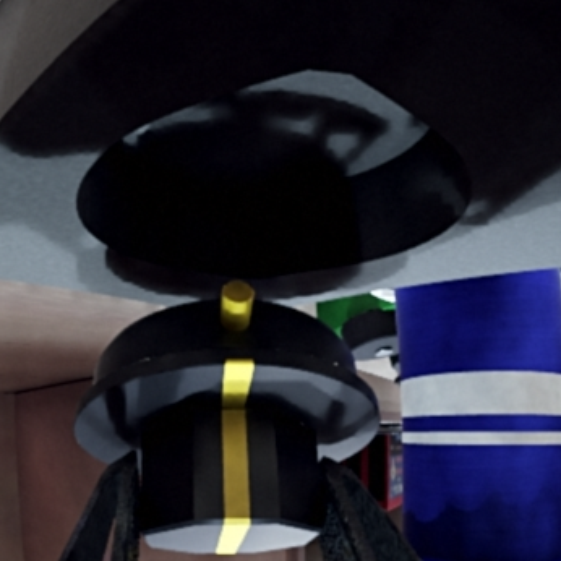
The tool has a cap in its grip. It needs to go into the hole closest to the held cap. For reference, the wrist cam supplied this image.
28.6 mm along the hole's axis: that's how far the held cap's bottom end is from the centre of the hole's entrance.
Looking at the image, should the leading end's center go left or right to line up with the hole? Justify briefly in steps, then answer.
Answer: Leading end at x=225, y=371, hole at x=276, y=213
Gap along the axis ≈ 28.6 mm
Pushed straight in, it lands at x=220, y=272
Its miss has a component of 58.0 px left
Scale that way ≈ 4.13 px/mm
Offset = 58.0 / 4.13 = 14.0 mm
Answer: Right
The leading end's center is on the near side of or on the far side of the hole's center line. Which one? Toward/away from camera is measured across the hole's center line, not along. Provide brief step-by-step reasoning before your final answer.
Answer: Leading end at x=225, y=371, hole at x=276, y=213
Gap along the axis ≈ 28.6 mm
Pushed straight in, it lands at x=220, y=272
Its miss has a component of 55.1 px to the far side
Scale that way ≈ 1.47 px/mm
Offset = 55.1 / 1.47 = 37.5 mm
Answer: Far side
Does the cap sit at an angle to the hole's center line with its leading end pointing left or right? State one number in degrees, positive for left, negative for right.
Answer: +1
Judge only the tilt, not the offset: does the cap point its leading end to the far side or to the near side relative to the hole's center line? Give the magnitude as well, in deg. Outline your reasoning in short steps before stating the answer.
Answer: If it were straight, the cap would be seen about 83° from end-on
It's seen about 61° from end-on
Its tail end leans 83 - 61 = 22° to the near side, so its leading end points to the far side
Answer: Far side, 22°
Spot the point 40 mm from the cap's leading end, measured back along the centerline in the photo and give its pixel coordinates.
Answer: x=229, y=517
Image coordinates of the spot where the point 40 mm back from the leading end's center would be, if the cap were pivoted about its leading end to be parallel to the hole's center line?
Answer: x=229, y=518
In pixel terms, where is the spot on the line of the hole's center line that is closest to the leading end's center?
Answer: x=285, y=346
